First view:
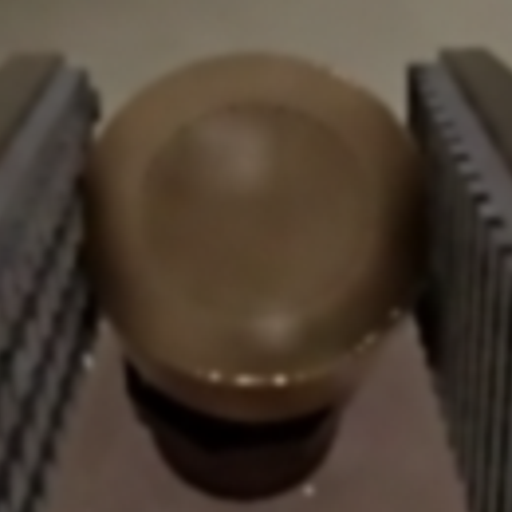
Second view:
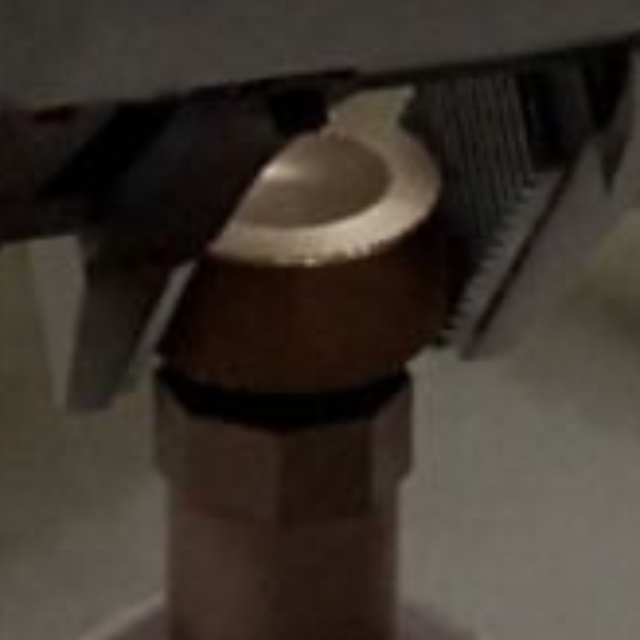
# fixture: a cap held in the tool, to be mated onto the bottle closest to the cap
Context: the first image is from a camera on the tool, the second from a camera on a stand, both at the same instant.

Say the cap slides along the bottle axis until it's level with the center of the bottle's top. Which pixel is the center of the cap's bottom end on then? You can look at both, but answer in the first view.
[260, 281]
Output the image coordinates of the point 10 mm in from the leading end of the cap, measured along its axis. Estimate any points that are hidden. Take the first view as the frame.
[257, 228]
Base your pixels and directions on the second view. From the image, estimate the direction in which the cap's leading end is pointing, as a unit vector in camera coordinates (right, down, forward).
[0.01, 0.86, 0.50]
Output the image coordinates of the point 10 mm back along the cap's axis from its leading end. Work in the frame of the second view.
[288, 221]
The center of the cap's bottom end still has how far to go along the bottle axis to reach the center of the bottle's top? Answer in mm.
3 mm
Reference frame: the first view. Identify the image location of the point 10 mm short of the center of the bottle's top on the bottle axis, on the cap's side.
[240, 291]
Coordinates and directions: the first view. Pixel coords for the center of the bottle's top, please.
[242, 330]
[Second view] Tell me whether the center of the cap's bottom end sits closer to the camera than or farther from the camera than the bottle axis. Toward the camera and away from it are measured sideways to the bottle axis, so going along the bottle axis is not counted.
farther
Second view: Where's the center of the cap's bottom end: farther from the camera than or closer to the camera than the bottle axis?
farther
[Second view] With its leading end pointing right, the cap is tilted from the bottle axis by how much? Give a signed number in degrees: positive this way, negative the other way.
+1
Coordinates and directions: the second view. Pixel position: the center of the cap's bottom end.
[289, 315]
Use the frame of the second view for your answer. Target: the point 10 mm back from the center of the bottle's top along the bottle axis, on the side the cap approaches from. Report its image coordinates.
[283, 276]
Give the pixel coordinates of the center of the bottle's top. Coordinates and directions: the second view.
[282, 373]
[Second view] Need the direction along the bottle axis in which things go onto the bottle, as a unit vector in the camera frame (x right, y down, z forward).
[0.00, 0.89, 0.45]
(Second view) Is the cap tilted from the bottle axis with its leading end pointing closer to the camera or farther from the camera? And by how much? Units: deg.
3 degrees farther
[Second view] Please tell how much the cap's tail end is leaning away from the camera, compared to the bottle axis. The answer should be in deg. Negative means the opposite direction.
-3
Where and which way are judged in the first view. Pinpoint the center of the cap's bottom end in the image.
[260, 267]
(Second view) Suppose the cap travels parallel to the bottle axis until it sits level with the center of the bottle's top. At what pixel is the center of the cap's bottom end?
[289, 347]
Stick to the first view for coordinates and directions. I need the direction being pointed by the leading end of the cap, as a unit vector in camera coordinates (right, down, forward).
[-0.07, 0.31, 0.95]
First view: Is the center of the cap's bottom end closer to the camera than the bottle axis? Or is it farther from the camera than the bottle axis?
farther
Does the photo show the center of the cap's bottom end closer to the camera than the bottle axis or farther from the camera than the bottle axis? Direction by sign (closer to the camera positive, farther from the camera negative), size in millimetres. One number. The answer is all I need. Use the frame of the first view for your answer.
-5
